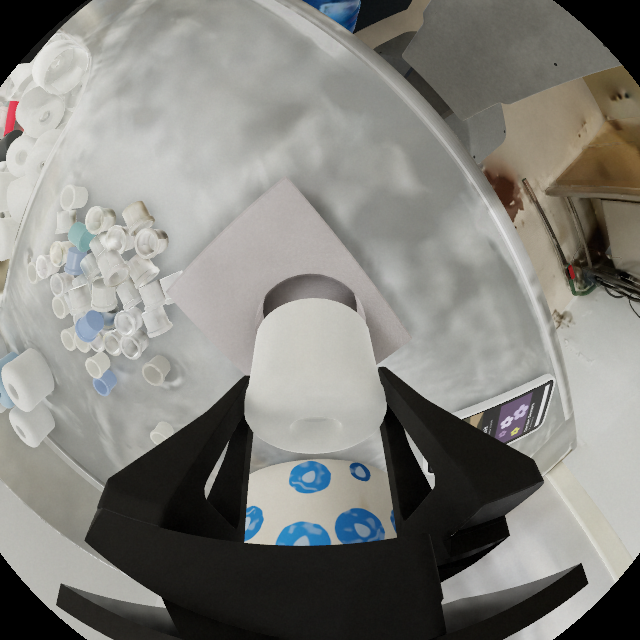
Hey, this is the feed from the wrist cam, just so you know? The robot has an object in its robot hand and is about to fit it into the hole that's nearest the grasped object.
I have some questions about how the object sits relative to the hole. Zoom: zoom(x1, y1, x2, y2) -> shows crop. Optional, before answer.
zoom(130, 220, 400, 490)
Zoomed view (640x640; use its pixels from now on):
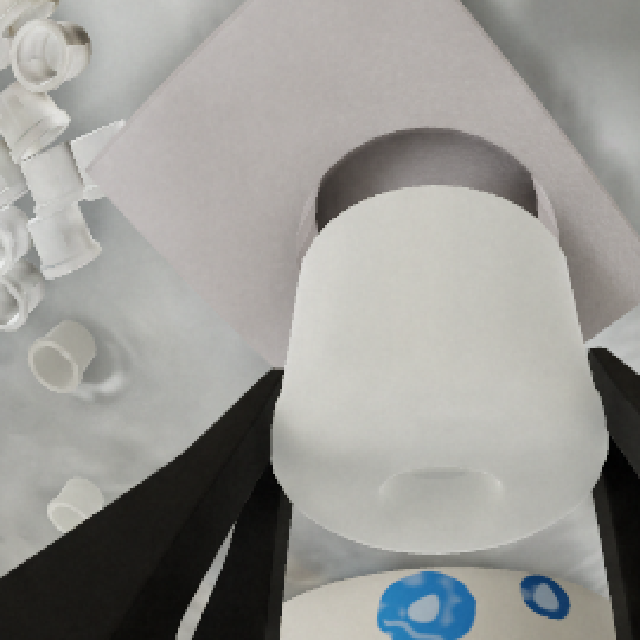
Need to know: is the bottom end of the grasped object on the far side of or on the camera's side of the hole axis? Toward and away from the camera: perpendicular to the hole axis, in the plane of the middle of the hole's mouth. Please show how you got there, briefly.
Leading end at (434, 297), hole at (428, 259)
Gap along the axis ≈ 9.7 mm
Pushed straight in, it lands at (433, 278)
Its miss has a component of 19.7 px away from the camera
Scale that way ≈ 4.1 px/mm
Offset = 19.7 / 4.1 = 4.8 mm
So: Far side
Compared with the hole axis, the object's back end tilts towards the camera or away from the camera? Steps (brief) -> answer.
If it were straight, the object would be seen about 26° from end-on
It's seen about 44° from end-on
Its back end leans 44 - 26 = 18° away from the camera, so its leading end points towards the camera
So: Away
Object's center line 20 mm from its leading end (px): (436, 370)
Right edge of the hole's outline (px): (559, 253)
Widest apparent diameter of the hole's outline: 263 px
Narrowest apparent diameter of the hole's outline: 243 px
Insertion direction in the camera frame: [-0.04, -0.35, 0.94]
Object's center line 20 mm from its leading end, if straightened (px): (436, 344)
